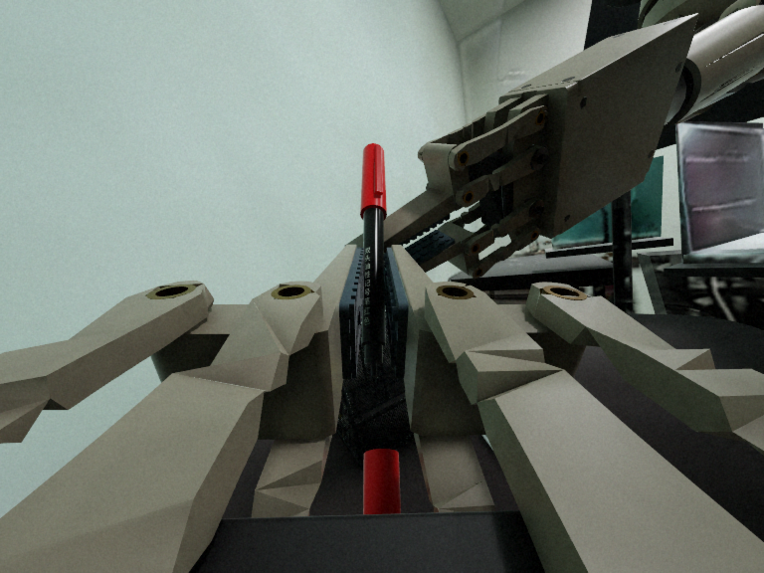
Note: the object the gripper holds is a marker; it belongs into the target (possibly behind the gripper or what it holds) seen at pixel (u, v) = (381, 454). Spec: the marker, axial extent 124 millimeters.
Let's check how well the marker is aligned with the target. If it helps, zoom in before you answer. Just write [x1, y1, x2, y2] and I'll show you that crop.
[270, 260, 510, 500]
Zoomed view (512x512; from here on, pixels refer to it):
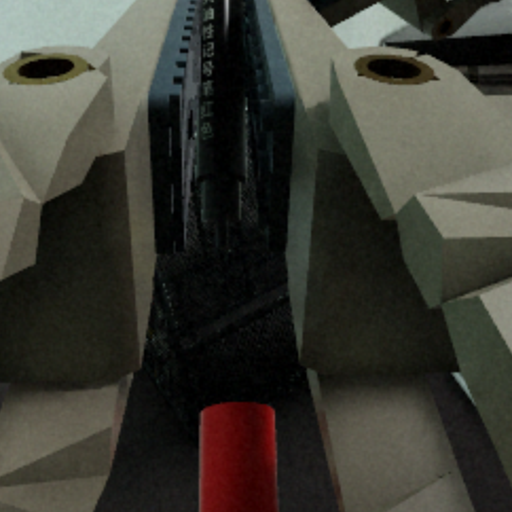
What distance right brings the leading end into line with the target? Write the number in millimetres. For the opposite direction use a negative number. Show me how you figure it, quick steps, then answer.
Leading end at (221, 249), target at (237, 413)
Gap along the axis ≈ 23.7 mm
Pushed straight in, it lands at (220, 418)
Its miss has a component of 16.8 px left
Scale that way ≈ 7.69 px/mm
Offset = 16.8 / 7.69 = 2.2 mm
Final answer: 2.2
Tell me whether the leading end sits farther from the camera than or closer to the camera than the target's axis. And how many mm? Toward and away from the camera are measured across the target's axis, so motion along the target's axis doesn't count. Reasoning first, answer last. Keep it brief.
Leading end at (221, 249), target at (237, 413)
Gap along the axis ≈ 23.7 mm
Pushed straight in, it lands at (220, 418)
Its miss has a component of 4.4 px farther from the camera
Scale that way ≈ 2.31 px/mm
Offset = 4.4 / 2.31 = 1.9 mm
Final answer: 1.9 mm farther
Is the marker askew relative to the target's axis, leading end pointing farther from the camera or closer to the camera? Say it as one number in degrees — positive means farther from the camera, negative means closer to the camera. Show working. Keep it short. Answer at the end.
Leading end at (221, 249)
30 mm back along its center line: (221, 84)
If it were straight, that would be at (222, 115)
The difference has a component of 39.1 px closer to the camera
At about 3.49 px/mm, that's 39.1 / 3.49 = 11.2 mm
Its back end leans asin(11.2 / 30) = 22° that way, so its leading end points farther from the camera
Final answer: 22
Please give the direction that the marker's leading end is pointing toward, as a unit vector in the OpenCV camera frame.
[0.02, 0.89, -0.46]
